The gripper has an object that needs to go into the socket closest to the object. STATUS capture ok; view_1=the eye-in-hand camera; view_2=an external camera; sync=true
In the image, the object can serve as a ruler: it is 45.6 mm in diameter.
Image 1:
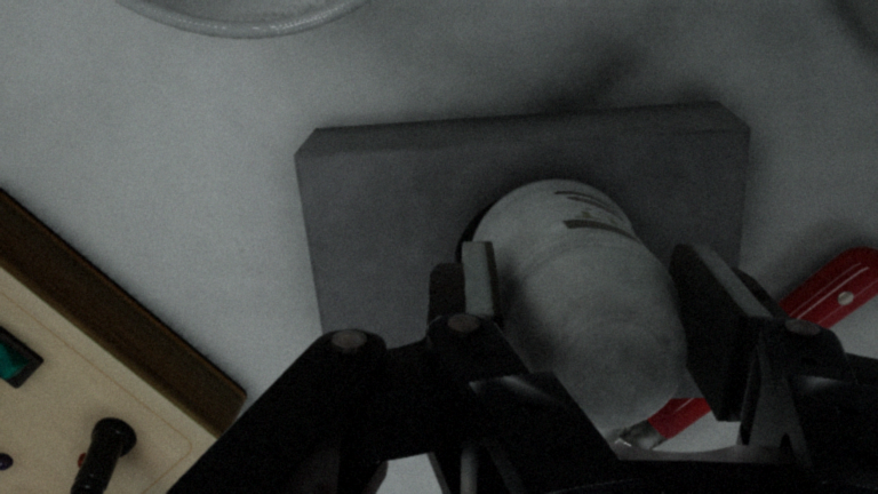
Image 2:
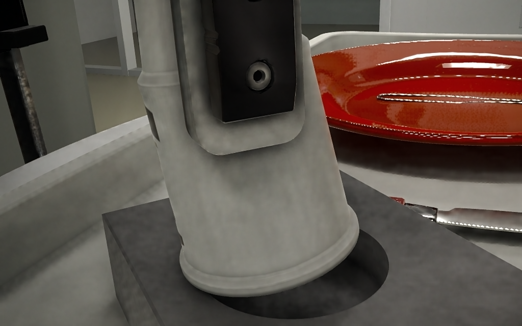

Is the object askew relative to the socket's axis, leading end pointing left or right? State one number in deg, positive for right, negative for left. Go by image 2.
10

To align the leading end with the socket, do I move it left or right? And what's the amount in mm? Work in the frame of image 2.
Right, 5.5 mm

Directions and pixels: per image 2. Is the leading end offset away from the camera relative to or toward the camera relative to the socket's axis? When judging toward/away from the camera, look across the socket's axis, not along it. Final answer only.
Away
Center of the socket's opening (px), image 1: [540, 270]
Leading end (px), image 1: [552, 261]
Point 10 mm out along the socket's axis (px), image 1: [542, 286]
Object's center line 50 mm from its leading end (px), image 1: [591, 327]
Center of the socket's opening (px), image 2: [291, 258]
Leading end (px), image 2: [269, 242]
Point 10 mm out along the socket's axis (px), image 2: [290, 223]
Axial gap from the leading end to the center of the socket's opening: 4.4 mm
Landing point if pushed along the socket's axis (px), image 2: [270, 257]
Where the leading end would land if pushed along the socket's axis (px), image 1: [551, 255]
